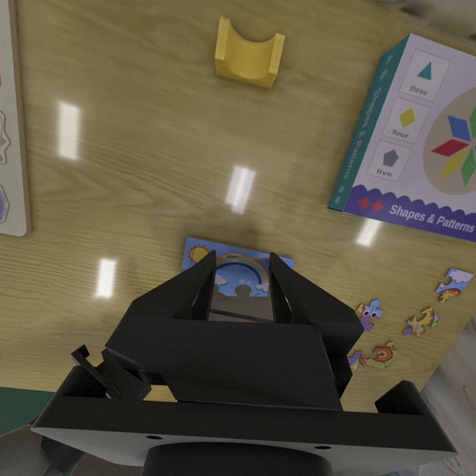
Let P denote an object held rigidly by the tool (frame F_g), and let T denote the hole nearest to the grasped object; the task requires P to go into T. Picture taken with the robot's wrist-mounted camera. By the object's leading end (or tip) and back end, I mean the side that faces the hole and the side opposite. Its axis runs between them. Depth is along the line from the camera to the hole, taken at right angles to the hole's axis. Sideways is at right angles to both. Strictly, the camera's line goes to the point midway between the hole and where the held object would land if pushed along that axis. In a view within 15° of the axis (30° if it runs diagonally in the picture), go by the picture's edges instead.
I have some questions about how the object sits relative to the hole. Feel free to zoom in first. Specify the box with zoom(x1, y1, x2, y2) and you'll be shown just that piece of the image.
zoom(170, 210, 330, 370)
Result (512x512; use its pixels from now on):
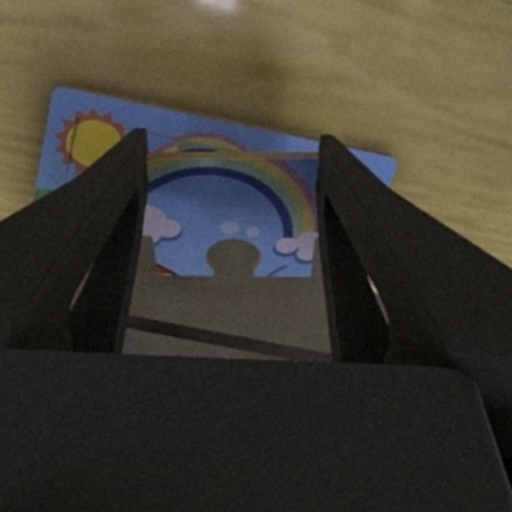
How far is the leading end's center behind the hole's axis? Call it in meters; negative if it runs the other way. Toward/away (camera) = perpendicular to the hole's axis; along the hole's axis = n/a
0.0013
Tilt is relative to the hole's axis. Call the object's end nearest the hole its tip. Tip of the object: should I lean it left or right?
Left.
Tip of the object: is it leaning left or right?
Right.
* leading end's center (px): (233, 273)
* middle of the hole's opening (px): (226, 340)
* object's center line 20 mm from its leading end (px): (232, 221)
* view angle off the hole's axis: 37 deg
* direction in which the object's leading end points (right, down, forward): [0.03, 0.84, 0.55]
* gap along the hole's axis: 0.0260 m
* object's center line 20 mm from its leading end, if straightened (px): (254, 224)
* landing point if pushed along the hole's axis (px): (210, 328)
